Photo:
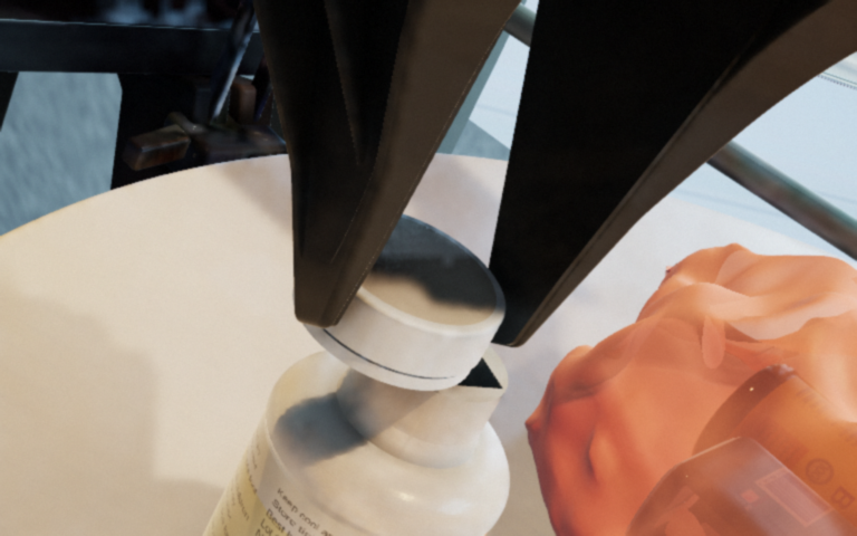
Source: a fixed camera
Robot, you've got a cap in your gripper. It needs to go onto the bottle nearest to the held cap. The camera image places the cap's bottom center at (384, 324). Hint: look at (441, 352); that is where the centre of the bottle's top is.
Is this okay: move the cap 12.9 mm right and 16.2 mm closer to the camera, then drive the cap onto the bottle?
No. That move goes the wrong way. Shift the cap 12.9 mm right and 16.2 mm farther from the camera. Then guide it straight on.
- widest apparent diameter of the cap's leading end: 196 px
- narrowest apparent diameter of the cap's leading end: 101 px
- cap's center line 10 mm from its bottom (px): (404, 284)
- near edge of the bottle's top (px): (424, 387)
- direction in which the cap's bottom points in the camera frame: [-0.41, 0.78, 0.47]
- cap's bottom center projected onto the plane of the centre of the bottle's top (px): (366, 357)
